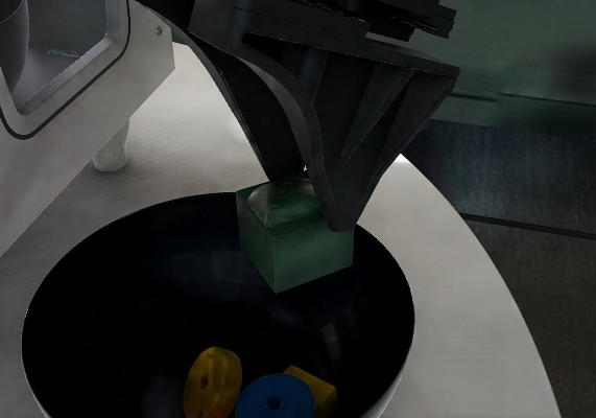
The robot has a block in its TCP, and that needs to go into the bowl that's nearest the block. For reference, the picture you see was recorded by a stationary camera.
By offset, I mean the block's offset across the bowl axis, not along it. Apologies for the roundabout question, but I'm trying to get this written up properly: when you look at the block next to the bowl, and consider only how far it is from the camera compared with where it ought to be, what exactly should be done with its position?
Move it closer to the camera
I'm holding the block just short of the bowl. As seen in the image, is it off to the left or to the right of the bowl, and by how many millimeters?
To the right, 32 mm
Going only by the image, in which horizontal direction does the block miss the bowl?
Rightward
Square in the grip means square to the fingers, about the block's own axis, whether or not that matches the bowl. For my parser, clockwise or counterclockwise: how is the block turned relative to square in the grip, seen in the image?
clockwise
